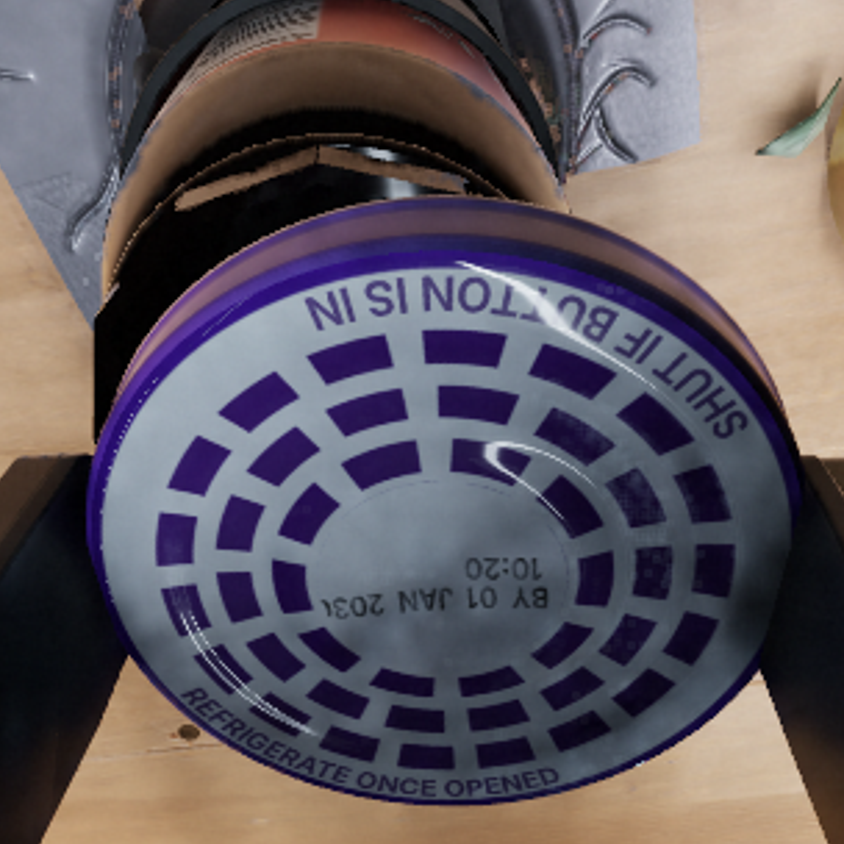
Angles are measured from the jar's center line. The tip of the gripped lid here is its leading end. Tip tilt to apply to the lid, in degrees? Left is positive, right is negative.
+5°
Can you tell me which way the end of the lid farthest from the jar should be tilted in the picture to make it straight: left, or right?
Right
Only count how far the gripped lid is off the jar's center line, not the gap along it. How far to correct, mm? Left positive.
10.1 mm
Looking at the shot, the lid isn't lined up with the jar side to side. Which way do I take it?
Left
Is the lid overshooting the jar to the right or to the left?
right
